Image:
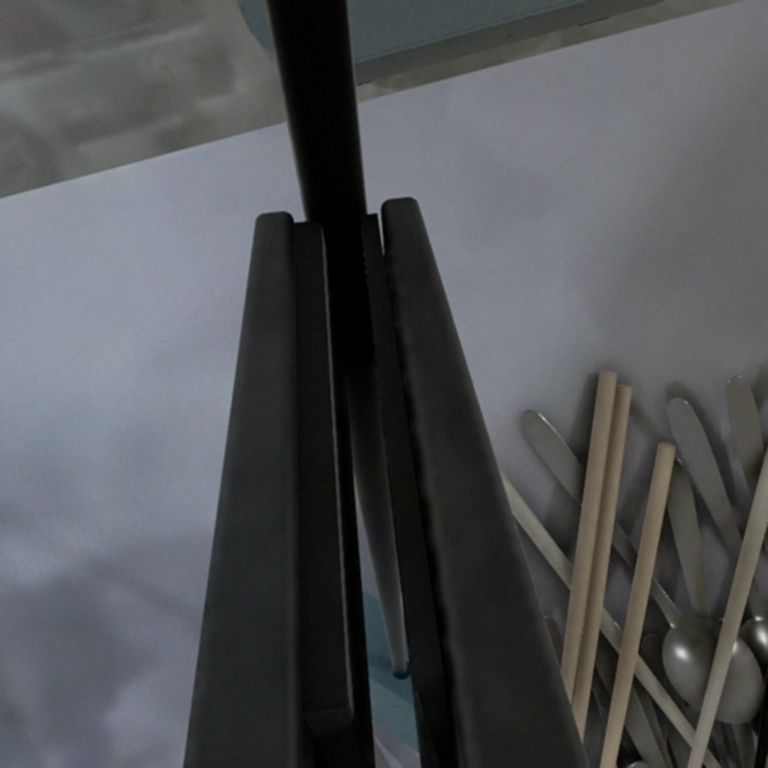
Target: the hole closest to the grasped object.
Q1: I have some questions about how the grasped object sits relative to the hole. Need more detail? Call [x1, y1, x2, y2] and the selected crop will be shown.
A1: [340, 600, 440, 700]
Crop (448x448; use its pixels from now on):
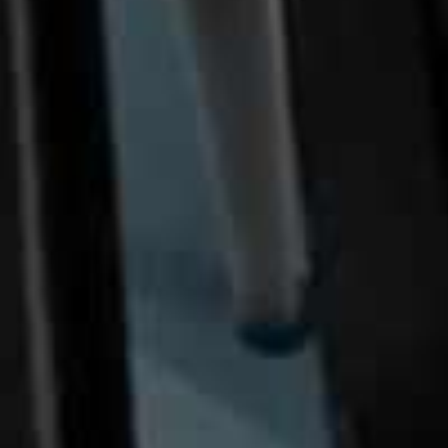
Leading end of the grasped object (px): (269, 305)
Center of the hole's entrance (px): (276, 312)
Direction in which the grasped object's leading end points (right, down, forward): [0.05, 0.57, 0.82]
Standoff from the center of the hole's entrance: 1.6 mm
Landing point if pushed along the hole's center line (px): (270, 314)
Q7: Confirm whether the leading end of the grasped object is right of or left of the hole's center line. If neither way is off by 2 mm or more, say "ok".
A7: ok
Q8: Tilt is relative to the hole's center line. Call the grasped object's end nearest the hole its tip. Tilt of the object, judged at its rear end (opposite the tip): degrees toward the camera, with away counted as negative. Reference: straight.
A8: 13.4°
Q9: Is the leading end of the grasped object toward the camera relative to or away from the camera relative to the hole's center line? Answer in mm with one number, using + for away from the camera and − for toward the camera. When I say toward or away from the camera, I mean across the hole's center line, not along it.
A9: -0.1
